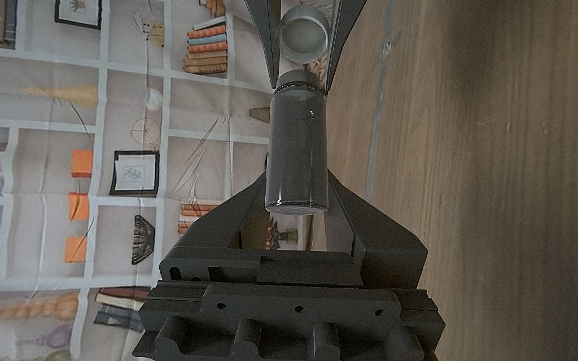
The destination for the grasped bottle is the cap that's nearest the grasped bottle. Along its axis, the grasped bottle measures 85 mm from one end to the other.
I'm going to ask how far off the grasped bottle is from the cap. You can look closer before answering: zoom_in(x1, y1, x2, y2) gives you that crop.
zoom_in(150, 0, 450, 300)
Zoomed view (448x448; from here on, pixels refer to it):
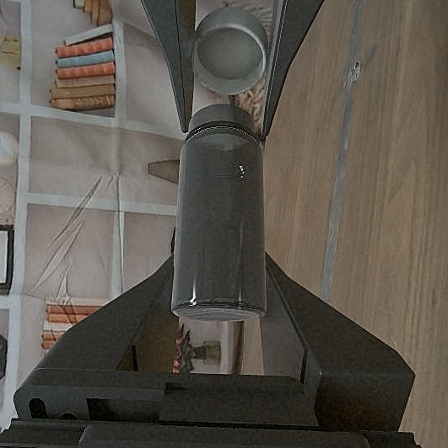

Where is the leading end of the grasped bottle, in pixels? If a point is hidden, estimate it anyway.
[221, 129]

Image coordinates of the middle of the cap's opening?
[228, 63]

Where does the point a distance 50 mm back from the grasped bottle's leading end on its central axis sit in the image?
[219, 230]

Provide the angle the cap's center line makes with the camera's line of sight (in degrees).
39 degrees

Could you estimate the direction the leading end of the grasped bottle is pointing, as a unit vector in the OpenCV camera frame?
[0.03, -0.96, 0.29]

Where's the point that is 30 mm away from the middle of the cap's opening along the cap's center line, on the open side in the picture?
[222, 114]

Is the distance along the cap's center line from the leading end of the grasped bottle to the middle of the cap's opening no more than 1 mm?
No

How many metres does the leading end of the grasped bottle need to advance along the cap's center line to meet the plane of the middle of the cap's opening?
0.031 m

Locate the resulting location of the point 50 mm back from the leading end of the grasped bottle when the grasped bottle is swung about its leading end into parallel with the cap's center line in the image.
[211, 227]

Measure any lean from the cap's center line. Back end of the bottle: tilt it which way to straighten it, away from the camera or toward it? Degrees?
Toward the camera, 2°

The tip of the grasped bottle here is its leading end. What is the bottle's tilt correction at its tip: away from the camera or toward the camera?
The tip needs 2° away from the camera.

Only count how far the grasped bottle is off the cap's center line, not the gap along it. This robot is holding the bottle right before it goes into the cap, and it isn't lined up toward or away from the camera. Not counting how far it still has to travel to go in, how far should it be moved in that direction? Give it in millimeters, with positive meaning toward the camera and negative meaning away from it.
+8 mm

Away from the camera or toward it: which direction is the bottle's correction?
Toward the camera.

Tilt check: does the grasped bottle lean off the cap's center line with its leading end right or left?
Left

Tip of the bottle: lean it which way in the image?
Right
